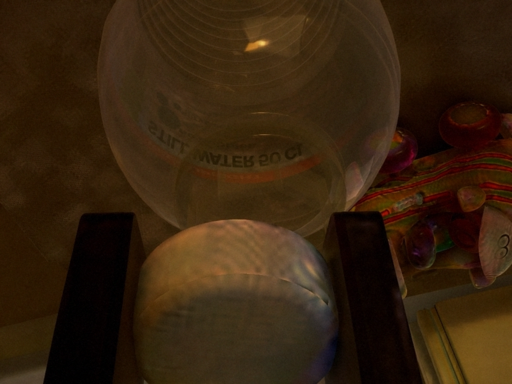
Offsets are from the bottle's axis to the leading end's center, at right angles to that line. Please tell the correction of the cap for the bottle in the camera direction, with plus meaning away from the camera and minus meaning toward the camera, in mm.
-3 mm
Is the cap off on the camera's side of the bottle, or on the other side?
the other side
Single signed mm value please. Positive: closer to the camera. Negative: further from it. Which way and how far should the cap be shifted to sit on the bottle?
3
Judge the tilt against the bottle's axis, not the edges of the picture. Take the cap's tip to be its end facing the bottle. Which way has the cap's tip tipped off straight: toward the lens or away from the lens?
Away from the lens, by 4.2°.
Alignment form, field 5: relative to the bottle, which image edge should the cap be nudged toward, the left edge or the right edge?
Right edge
